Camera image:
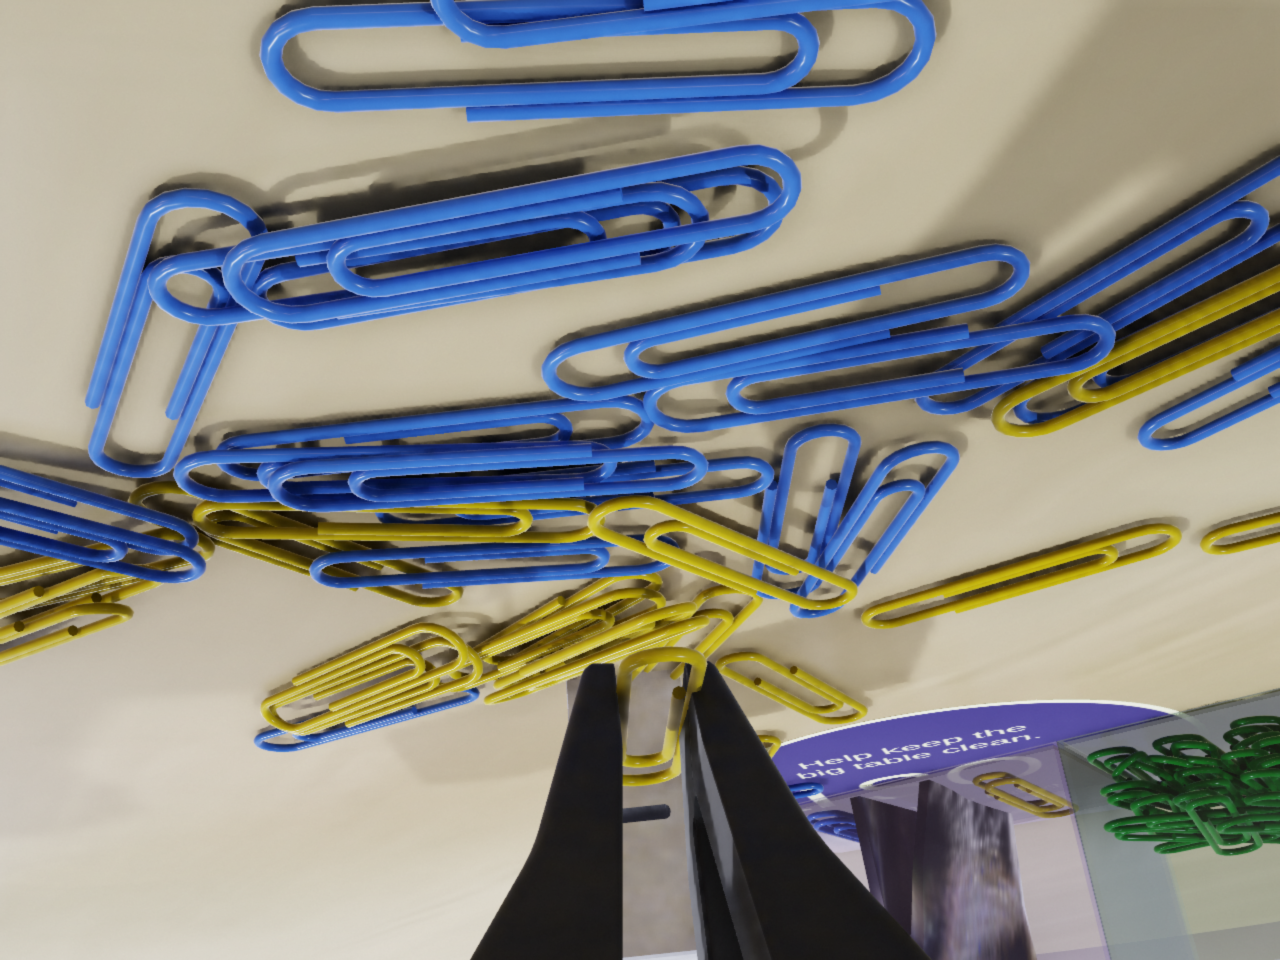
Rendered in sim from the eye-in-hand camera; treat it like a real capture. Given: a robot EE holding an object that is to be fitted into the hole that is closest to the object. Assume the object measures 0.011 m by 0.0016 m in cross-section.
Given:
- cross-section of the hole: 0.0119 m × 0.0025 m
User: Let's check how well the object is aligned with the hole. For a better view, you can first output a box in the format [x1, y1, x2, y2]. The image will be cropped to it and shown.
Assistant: [500, 630, 810, 940]
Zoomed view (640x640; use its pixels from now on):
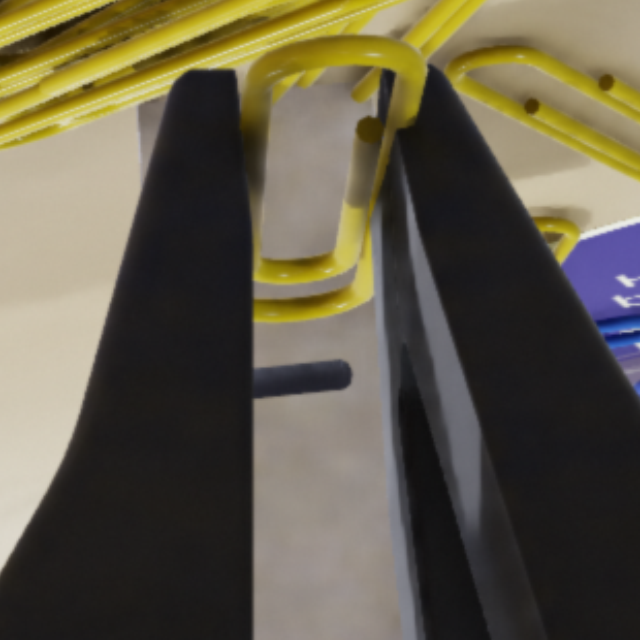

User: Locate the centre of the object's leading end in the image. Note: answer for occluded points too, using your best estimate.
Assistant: (290,312)

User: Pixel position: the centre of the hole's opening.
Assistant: (280,380)

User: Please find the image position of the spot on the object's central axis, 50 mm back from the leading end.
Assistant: (322,49)

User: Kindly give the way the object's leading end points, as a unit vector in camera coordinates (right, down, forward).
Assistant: [-0.03, 0.48, 0.88]

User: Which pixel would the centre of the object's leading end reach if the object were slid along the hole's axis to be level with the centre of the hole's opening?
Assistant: (316,438)

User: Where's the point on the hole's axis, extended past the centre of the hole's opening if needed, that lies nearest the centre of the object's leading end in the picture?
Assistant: (247,244)

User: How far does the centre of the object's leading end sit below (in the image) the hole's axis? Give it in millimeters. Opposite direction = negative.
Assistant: 4.7

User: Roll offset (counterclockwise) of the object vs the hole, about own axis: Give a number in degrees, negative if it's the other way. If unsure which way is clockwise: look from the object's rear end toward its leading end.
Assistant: 0

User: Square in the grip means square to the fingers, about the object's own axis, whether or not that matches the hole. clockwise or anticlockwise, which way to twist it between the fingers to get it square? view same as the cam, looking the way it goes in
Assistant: clockwise

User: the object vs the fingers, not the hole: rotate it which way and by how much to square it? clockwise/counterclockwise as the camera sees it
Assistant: clockwise, 2°

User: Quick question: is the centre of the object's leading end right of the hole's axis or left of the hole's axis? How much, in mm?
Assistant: Right, 2.9 mm

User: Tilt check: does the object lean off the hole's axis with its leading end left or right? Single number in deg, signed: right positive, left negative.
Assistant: -5

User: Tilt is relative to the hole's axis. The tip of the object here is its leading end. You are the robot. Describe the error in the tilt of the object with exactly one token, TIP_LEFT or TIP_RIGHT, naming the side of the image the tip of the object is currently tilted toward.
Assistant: TIP_LEFT

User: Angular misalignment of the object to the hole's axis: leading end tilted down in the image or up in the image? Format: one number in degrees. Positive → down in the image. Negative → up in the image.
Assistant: 0

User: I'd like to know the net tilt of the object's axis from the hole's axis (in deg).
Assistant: 5°
